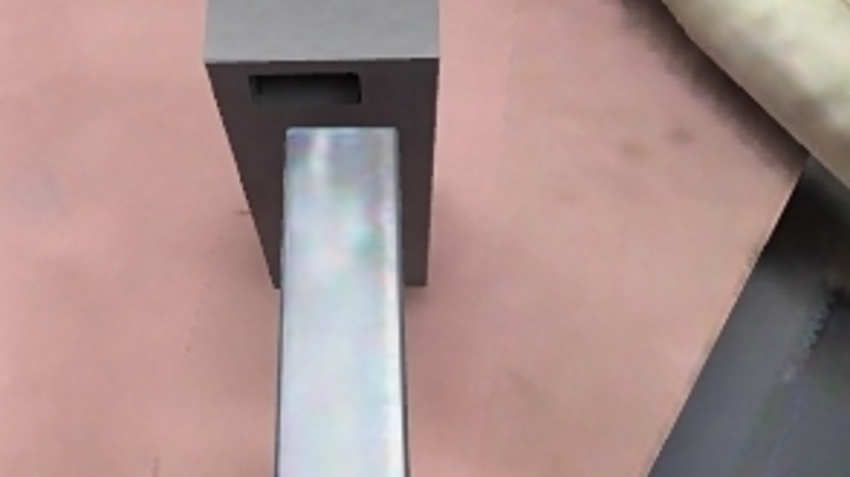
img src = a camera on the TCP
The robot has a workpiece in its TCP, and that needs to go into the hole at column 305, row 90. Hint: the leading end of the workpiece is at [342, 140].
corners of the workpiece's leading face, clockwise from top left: [285, 124], [398, 123], [397, 155], [289, 156]
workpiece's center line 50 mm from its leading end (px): [342, 393]
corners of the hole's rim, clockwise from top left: [246, 74], [359, 72], [361, 104], [254, 106]
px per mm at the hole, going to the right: 5.4
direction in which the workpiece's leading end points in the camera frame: [-0.01, -0.91, 0.41]
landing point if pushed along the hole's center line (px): [343, 75]

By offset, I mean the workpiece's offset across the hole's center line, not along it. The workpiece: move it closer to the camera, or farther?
Farther

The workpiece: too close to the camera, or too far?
Too close

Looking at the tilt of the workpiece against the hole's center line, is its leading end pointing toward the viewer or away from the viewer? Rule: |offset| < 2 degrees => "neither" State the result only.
away
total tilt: 6 degrees
